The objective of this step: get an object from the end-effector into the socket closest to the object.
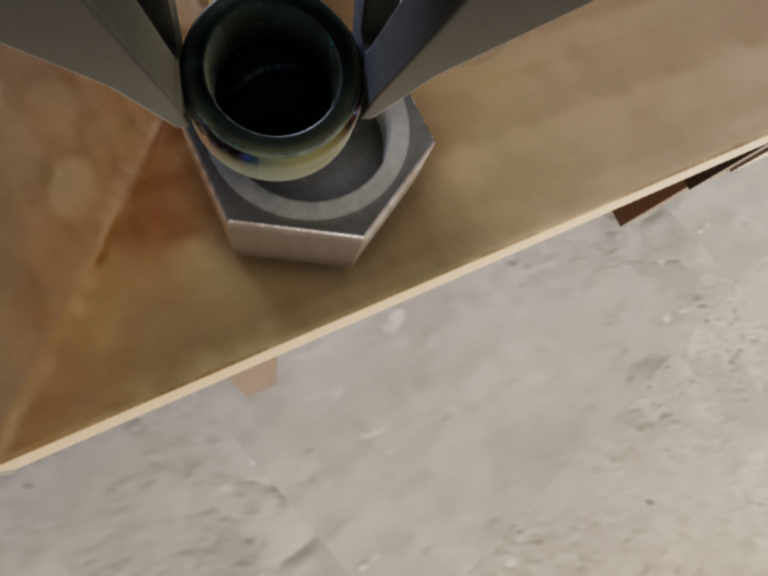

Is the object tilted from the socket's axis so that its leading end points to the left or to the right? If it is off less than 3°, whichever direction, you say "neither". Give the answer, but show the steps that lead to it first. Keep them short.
Leading end at (274, 99)
10 mm back along its center line: (274, 83)
If it were straight, that would be at (274, 73)
The difference has a component of 0.6 px to the right
At about 5.17 px/mm, that's 0.6 / 5.17 = 0.1 mm
Its rear end leans asin(0.1 / 10) = 1° that way, so its leading end points to the left
Answer: neither
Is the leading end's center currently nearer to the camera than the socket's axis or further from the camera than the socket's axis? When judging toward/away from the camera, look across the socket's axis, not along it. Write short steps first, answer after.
Leading end at (274, 99), socket at (308, 122)
Gap along the axis ≈ 7.2 mm
Pushed straight in, it lands at (274, 116)
Its miss has a component of 3.0 px further from the camera
Scale that way ≈ 4.07 px/mm
Offset = 3.0 / 4.07 = 0.7 mm
Answer: Further
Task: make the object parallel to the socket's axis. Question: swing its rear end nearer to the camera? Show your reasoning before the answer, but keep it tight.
If it were straight, the object would be seen about 29° from end-on
It's seen about 18° from end-on
Its rear end leans 29 - 18 = 11° nearer to the camera, so its leading end points further from the camera
Answer: No
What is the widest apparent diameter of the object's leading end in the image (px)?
171 px
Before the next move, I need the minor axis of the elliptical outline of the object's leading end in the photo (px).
161 px
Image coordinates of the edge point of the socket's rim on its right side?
(391, 129)
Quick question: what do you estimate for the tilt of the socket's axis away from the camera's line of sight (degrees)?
28°
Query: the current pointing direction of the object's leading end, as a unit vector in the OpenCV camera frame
[-0.17, 0.03, 0.98]
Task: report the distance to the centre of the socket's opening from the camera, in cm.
14.6 cm
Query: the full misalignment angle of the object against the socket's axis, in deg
11°
